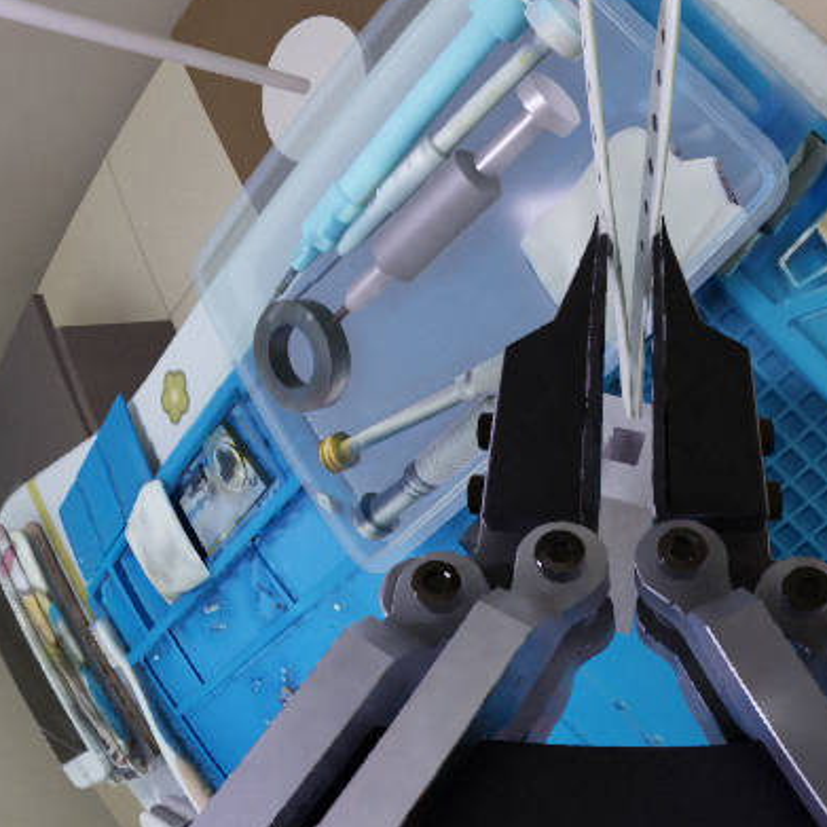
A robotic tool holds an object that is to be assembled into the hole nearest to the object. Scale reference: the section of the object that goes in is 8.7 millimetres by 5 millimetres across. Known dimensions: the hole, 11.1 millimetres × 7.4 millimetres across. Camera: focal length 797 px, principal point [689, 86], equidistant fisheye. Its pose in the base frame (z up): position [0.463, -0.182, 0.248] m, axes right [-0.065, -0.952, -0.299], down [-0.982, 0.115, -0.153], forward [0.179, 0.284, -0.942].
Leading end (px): [631, 405]
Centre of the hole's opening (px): [624, 445]
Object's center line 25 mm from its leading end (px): [630, 318]
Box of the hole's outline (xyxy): [601, 426, 646, 466]
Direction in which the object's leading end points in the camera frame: [-0.04, 0.90, 0.44]
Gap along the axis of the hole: 12 mm
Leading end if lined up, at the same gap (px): [630, 405]
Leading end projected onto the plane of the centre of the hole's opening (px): [626, 445]
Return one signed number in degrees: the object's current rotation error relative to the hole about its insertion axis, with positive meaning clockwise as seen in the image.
-24
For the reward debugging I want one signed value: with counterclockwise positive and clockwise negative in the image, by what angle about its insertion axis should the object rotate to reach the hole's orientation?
-24°
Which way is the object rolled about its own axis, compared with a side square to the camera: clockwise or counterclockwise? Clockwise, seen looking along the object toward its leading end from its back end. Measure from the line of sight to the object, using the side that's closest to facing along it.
Counterclockwise
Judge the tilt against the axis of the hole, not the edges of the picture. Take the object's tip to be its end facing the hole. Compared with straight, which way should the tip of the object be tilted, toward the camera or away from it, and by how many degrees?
Toward the camera, 10°
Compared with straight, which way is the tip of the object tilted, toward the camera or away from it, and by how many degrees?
Away from the camera, 10°
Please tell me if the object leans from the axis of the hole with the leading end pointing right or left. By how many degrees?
6° right
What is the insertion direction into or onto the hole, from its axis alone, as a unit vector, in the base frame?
[-0.87, 0.33, -0.36]
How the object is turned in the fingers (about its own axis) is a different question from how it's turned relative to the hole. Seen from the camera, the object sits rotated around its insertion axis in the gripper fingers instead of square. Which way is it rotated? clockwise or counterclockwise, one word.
counterclockwise
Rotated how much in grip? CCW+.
+12°
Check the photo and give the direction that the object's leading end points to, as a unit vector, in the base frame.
[-0.80, 0.26, -0.54]
